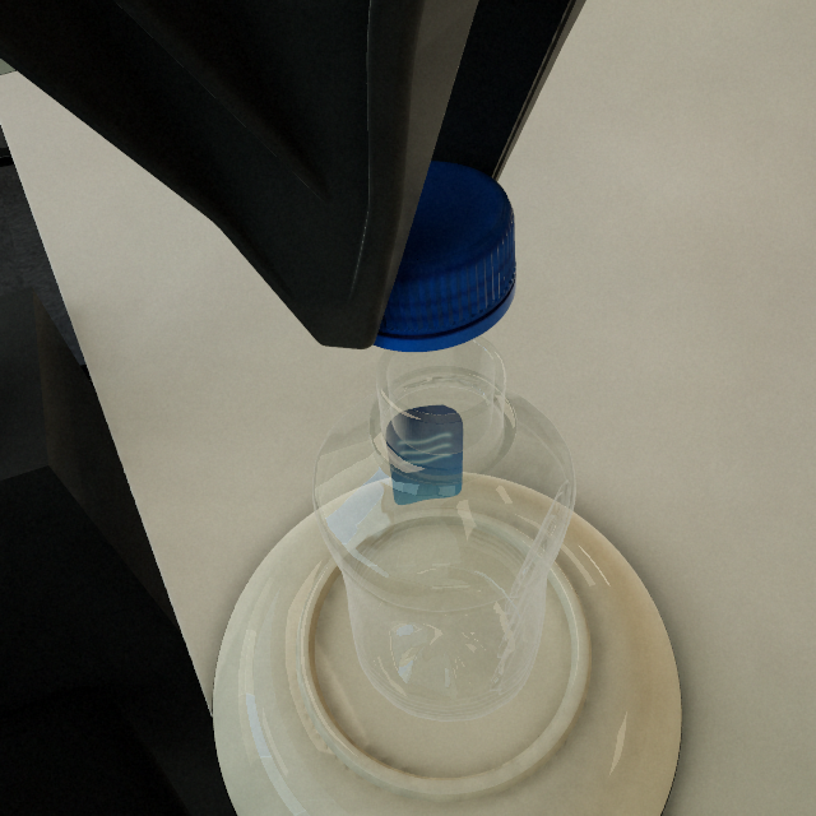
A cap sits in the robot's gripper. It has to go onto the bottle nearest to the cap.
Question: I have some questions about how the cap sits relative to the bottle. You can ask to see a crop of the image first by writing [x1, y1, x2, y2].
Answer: [230, 80, 610, 460]
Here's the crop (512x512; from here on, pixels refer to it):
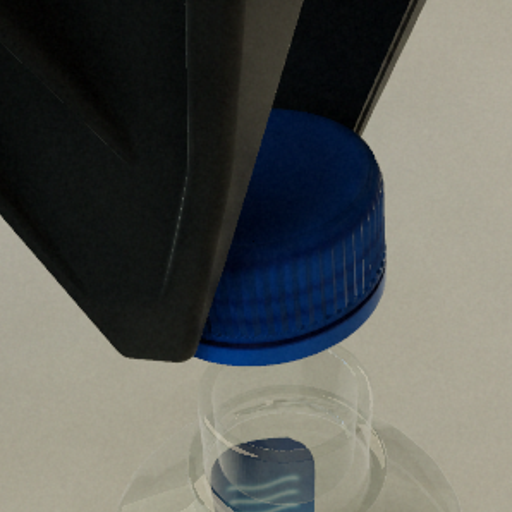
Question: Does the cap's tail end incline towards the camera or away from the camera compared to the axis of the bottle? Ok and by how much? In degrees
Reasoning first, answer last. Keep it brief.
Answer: If it were straight, the cap would be seen about 49° from end-on
It's seen about 51° from end-on
Its tail end leans 51 - 49 = 2° away from the camera, so its lower end points towards the camera
=> 2 deg away
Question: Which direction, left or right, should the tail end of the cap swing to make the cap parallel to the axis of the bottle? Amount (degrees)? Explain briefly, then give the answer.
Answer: Lower end at [262, 281]
10 mm back along its center line: [254, 218]
If it were straight, that would be at [260, 219]
The difference has a component of 5.4 px left
At about 8.13 px/mm, that's 5.4 / 8.13 = 0.7 mm
Its tail end leans asin(0.7 / 10) = 4° that way, so its lower end points right
=> 4 deg right
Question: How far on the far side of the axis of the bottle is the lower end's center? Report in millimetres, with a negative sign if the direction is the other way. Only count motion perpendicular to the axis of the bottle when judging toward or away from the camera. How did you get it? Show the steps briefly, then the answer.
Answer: Lower end at [262, 281], bottle at [284, 392]
Gap along the axis ≈ 23.0 mm
Pushed straight on, it lands at [267, 398]
Its miss has a component of 5.8 px towards the camera
Scale that way ≈ 4.96 px/mm
Offset = 5.8 / 4.96 = 1.2 mm
=> -1.2
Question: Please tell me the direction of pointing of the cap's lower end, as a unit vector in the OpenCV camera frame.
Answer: [0.12, 0.66, 0.75]
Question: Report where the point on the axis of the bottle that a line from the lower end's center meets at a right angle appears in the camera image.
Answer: [282, 275]
